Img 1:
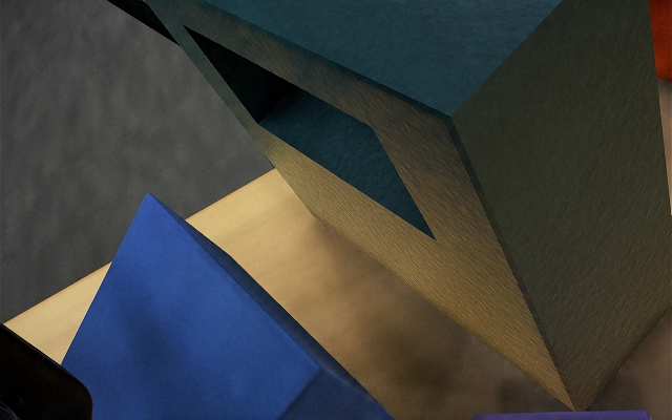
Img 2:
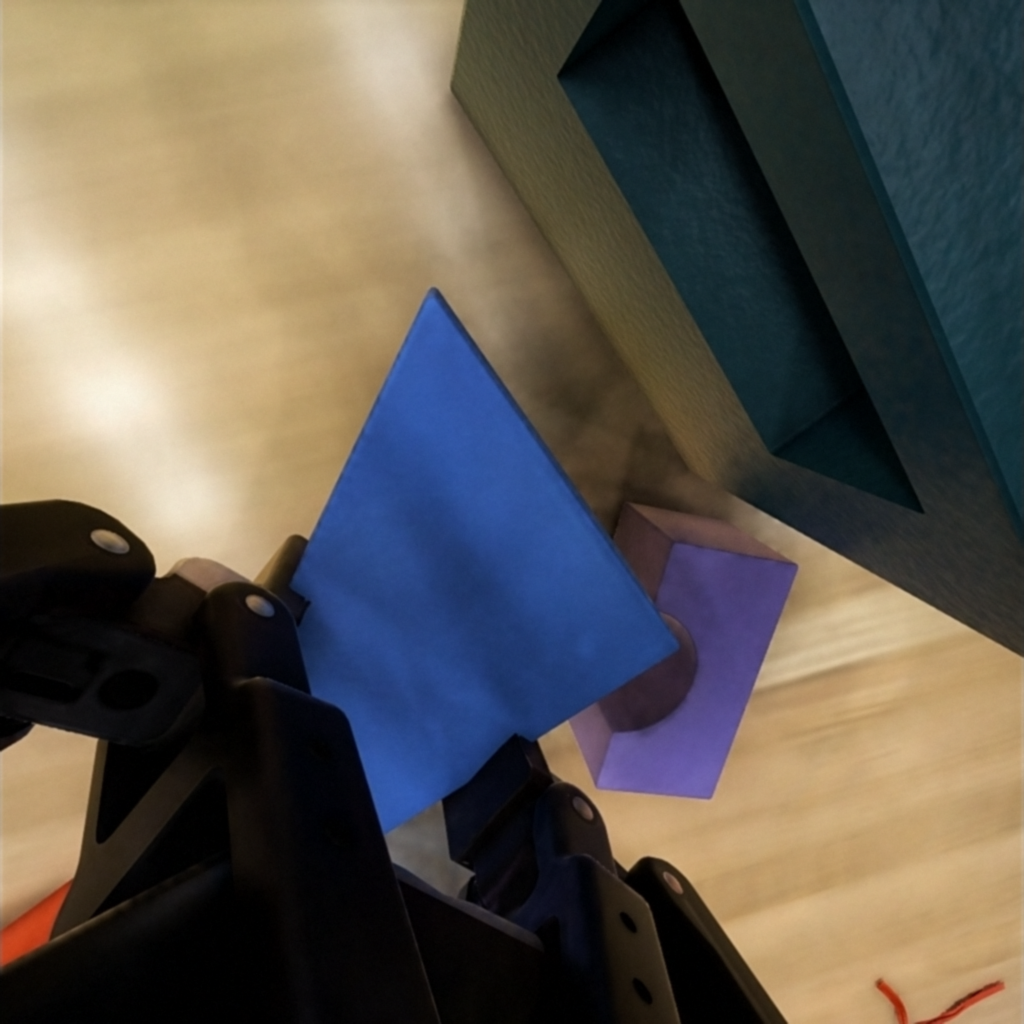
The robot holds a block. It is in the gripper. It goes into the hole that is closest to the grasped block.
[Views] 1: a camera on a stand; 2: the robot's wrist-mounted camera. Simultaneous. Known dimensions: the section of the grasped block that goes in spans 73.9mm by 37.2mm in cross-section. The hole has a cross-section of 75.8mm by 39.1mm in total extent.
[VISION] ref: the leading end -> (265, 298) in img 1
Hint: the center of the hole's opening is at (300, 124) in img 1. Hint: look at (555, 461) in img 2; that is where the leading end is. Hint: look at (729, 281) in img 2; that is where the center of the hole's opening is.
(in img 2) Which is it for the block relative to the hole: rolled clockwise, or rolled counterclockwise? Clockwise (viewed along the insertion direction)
Clockwise

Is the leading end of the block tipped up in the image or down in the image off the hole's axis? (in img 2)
Down

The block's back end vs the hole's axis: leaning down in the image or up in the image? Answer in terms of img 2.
Up

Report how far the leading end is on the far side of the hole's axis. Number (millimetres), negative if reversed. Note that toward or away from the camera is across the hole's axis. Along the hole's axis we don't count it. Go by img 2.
+22.4

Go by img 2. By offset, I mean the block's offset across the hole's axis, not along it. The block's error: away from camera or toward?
Away from the camera.

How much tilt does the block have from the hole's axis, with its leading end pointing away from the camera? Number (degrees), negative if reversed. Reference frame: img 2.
-4

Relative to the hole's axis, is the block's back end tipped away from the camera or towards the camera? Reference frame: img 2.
Away
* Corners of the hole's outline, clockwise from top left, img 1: (181, 23), (371, 126), (437, 241), (257, 124)
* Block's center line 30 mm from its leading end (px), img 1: (178, 395)
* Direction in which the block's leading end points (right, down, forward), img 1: [0.66, -0.74, 0.10]
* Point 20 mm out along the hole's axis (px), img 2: (618, 365)
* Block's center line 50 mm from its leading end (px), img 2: (344, 606)
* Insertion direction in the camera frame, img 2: [0.80, -0.60, -0.06]
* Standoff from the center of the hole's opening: 34.8 mm
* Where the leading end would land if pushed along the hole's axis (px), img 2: (708, 346)
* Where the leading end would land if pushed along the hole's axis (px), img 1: (365, 194)
